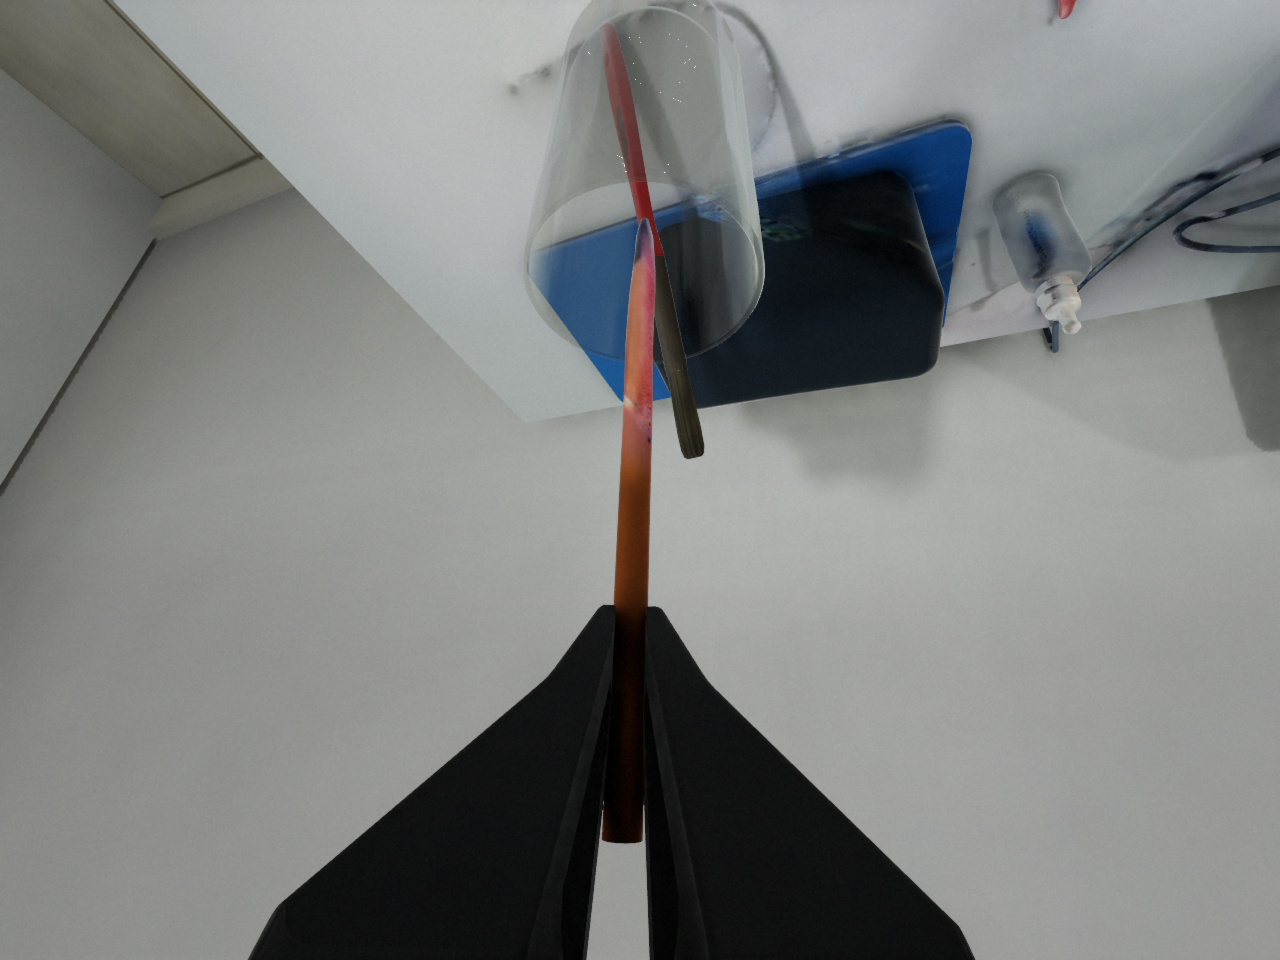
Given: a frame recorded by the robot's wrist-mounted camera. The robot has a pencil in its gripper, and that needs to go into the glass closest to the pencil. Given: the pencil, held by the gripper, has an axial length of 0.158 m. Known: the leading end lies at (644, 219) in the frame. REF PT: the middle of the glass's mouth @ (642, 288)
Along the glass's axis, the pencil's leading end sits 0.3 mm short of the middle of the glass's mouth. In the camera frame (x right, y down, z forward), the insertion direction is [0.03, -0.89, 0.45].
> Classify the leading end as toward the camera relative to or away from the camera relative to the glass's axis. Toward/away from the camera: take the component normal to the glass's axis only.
toward
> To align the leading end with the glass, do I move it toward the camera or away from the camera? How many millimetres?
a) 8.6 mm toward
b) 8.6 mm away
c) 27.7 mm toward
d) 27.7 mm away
d
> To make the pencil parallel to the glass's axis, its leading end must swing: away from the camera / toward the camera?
away
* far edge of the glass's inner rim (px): (640, 361)
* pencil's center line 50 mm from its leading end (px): (639, 353)
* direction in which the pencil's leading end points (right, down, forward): [0.03, -0.91, 0.42]
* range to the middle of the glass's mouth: 19.9 cm
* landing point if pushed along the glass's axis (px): (644, 218)
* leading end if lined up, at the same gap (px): (642, 289)
